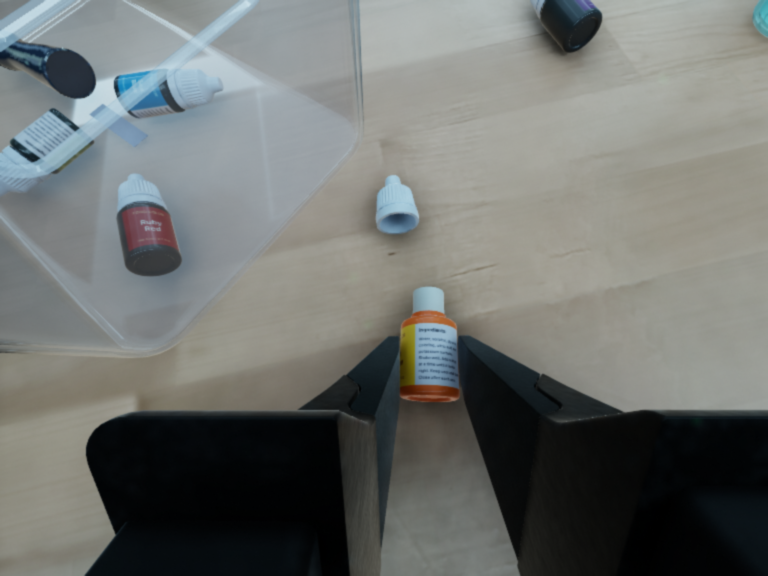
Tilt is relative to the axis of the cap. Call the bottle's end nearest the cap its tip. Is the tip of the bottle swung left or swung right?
It's swung right.
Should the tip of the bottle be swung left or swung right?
It should be swung left.
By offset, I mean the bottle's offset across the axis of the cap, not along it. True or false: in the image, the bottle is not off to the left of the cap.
True
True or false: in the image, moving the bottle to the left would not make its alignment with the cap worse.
True
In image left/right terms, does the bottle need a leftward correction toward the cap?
Yes
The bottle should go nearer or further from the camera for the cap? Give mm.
Further, 1.9 mm.
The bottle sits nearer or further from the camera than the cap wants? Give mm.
Nearer, 1.9 mm.
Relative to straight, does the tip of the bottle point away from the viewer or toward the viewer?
away
